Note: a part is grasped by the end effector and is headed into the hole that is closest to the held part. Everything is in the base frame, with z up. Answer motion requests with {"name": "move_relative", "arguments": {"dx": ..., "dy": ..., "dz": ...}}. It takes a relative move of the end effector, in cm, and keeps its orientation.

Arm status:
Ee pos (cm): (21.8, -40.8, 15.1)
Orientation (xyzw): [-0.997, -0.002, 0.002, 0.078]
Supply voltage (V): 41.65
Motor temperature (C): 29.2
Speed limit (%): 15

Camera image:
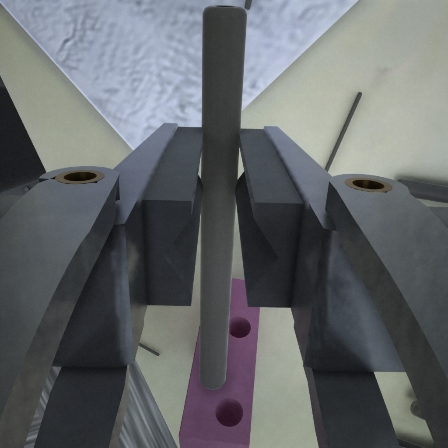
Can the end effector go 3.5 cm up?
{"name": "move_relative", "arguments": {"dx": 0.0, "dy": 0.0, "dz": 3.5}}
